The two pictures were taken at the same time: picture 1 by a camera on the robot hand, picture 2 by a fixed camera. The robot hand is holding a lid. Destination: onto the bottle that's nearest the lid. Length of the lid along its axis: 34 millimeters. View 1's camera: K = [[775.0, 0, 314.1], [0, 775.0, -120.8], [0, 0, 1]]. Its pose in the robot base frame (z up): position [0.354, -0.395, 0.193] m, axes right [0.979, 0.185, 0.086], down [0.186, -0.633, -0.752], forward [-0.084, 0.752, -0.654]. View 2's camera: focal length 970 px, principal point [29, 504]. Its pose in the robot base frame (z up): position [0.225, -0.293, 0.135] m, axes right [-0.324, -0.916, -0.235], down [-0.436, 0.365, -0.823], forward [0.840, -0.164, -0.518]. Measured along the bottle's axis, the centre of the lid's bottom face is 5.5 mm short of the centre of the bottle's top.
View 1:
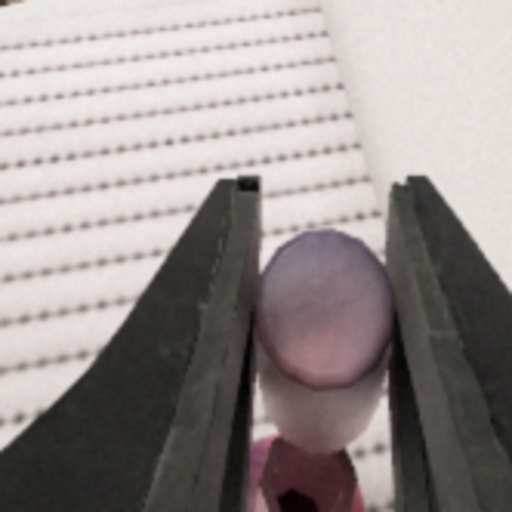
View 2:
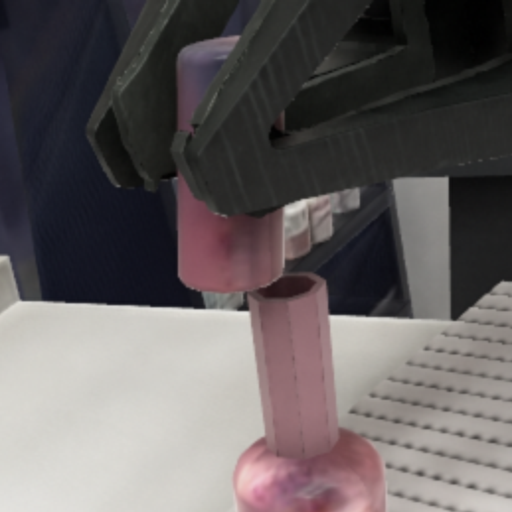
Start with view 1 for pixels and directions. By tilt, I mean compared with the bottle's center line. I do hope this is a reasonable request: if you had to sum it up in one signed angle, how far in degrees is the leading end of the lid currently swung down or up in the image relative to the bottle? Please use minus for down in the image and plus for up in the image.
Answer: +6°
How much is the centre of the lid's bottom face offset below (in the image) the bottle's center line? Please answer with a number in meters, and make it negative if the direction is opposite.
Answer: -0.010
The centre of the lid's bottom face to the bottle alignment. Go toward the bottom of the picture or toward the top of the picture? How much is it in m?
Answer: down, 0.010 m
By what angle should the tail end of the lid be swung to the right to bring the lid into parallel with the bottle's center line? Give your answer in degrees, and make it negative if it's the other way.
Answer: 4
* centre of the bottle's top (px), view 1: [308, 480]
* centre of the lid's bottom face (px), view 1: [320, 376]
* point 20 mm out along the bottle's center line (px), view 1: [323, 435]
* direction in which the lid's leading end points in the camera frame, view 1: [-0.01, 0.69, 0.73]
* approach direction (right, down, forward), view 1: [-0.09, 0.75, 0.65]
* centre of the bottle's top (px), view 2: [286, 287]
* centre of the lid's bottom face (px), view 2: [230, 276]
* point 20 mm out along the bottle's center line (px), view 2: [273, 163]
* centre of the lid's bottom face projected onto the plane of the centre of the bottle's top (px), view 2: [235, 308]
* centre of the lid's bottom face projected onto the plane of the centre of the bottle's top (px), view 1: [316, 390]
